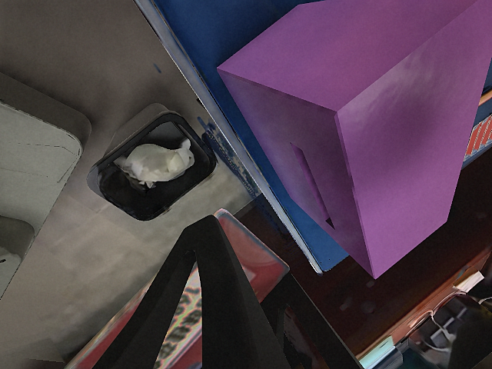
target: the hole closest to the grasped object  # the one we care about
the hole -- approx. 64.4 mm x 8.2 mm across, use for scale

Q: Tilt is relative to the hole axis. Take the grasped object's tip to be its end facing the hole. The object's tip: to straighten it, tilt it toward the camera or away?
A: Toward, by 2°.

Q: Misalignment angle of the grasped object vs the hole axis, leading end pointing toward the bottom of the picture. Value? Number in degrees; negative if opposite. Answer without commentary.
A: -8

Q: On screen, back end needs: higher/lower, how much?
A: Higher, 8°

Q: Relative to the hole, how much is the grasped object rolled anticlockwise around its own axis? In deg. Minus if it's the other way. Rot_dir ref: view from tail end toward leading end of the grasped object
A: 6

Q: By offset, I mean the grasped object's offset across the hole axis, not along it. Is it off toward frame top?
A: No

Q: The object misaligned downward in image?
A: Yes

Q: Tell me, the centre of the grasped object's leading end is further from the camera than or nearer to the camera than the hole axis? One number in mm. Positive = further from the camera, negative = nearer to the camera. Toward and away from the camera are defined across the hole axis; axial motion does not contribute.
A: -3

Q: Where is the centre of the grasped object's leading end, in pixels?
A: (262, 242)

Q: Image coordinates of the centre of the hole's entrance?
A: (316, 193)

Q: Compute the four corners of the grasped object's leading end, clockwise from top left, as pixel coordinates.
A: (222, 206), (287, 264), (291, 268), (226, 210)

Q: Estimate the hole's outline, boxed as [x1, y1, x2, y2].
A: [289, 141, 335, 230]

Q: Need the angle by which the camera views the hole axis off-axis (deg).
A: 77

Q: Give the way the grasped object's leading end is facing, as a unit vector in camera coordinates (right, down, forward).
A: [0.70, -0.71, 0.08]

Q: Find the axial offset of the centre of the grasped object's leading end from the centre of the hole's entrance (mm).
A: 35

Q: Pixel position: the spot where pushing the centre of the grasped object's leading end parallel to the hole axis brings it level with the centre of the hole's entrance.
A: (320, 195)

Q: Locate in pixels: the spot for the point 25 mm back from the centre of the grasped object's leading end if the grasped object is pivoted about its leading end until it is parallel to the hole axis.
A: (219, 276)

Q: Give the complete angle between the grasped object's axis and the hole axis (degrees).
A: 8
